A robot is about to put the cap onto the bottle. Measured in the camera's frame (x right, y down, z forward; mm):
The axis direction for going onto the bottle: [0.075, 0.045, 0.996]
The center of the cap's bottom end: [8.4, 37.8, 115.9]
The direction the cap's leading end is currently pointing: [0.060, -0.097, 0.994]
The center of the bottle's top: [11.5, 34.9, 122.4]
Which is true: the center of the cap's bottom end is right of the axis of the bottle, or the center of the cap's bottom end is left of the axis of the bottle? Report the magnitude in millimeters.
left, 2.6 mm
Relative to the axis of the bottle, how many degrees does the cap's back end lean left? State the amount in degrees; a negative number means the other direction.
-1
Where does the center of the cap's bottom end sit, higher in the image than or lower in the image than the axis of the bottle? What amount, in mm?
lower, 3.2 mm
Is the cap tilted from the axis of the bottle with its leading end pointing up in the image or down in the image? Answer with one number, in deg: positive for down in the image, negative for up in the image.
-8
